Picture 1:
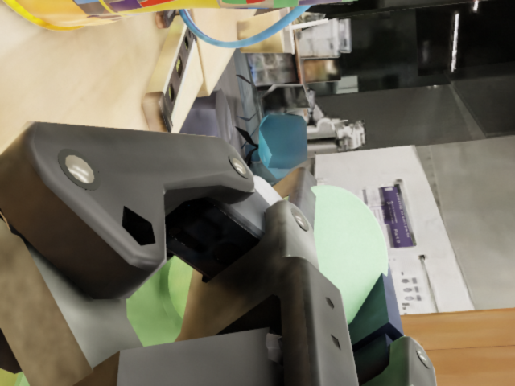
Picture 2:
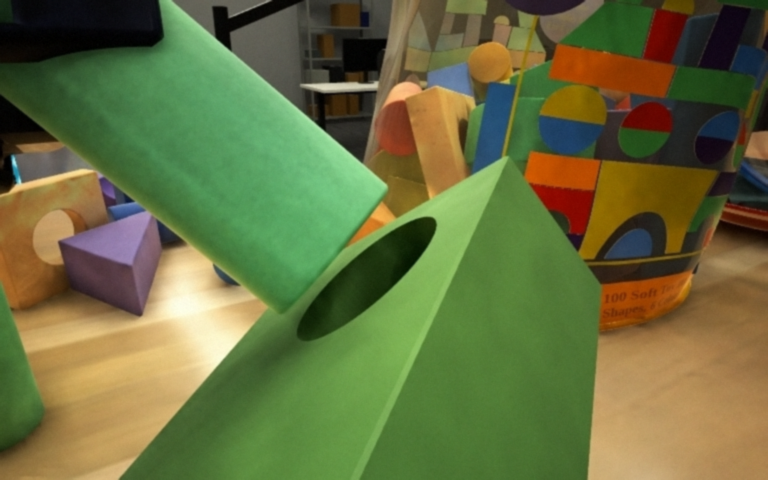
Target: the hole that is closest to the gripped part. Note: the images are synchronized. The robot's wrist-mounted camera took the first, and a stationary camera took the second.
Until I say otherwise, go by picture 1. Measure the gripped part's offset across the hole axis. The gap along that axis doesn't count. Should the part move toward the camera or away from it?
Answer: away

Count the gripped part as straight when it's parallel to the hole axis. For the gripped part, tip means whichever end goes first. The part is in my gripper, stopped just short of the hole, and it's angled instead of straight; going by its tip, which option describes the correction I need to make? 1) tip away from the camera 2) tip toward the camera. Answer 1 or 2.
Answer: 2

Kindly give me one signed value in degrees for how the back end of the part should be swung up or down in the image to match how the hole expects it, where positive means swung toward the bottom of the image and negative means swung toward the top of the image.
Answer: +3°
